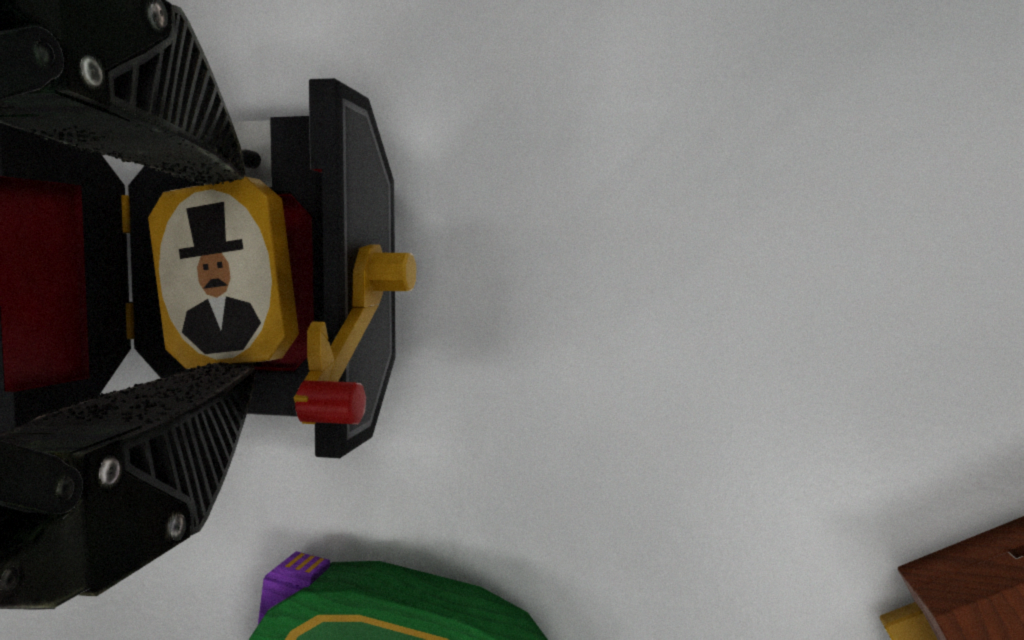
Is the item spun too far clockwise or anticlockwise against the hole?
anticlockwise

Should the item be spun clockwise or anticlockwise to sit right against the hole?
clockwise

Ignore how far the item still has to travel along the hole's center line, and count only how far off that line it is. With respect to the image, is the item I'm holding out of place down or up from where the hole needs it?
up

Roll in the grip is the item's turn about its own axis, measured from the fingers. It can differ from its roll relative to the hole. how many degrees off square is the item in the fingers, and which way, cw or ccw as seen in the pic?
6° ccw

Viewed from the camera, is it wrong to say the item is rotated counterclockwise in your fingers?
No

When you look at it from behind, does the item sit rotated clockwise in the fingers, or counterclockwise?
counterclockwise

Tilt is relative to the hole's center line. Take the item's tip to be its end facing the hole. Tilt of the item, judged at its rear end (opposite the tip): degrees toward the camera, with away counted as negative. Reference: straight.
-4°

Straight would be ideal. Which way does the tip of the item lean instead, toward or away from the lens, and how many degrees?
Toward the lens, 4°
